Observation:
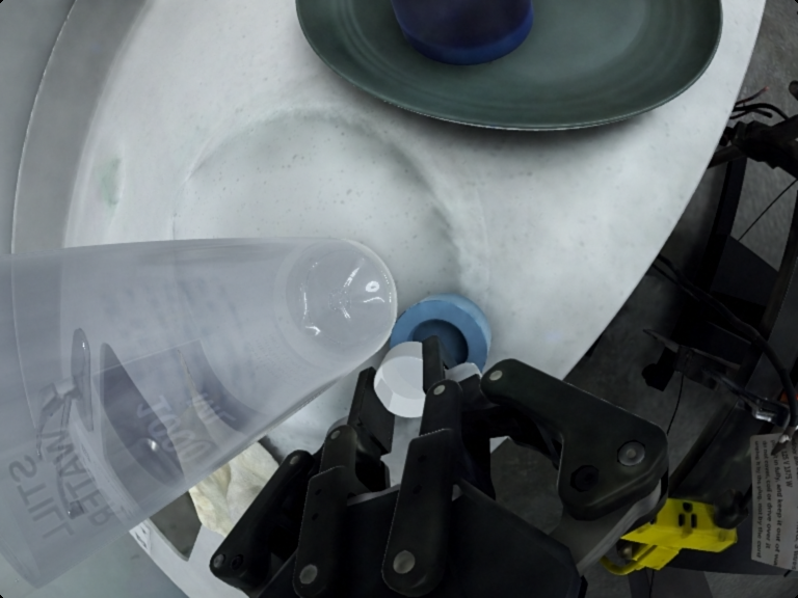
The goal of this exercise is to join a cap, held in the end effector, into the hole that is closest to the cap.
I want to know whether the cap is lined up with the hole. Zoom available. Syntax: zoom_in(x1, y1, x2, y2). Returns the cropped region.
zoom_in(340, 260, 530, 450)
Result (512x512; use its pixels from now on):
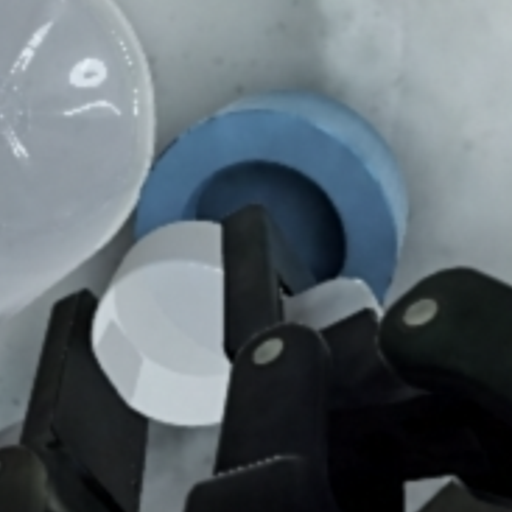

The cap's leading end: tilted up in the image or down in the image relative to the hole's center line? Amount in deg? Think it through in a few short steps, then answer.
Leading end at [198, 301]
10 mm back along its center line: [190, 326]
If it were straight, that would be at [180, 322]
The difference has a component of 2.5 px down in the image
At about 5.63 px/mm, that's 2.5 / 5.63 = 0.4 mm
Its back end leans asin(0.4 / 10) = 2° that way, so its leading end points up in the image
Answer: Up, 2 degrees

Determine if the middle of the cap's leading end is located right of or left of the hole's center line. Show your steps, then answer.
Leading end at [198, 301], hole at [260, 244]
Gap along the axis ≈ 9.4 mm
Pushed straight in, it lands at [213, 283]
Its miss has a component of 46.8 px left
Scale that way ≈ 5.44 px/mm
Offset = 46.8 / 5.44 = 8.6 mm
Answer: Left

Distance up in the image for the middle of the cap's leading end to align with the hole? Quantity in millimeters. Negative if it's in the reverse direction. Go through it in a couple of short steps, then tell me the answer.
Leading end at [198, 301], hole at [260, 244]
Gap along the axis ≈ 9.4 mm
Pushed straight in, it lands at [213, 283]
Its miss has a component of 43.5 px down in the image
Scale that way ≈ 5.25 px/mm
Offset = 43.5 / 5.25 = 8.3 mm
Answer: 8.3

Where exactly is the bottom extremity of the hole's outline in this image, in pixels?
[258, 324]

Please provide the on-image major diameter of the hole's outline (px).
172 px

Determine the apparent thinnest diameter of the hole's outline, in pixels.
160 px

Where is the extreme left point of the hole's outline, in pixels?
[178, 236]

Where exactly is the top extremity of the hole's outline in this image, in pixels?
[262, 160]
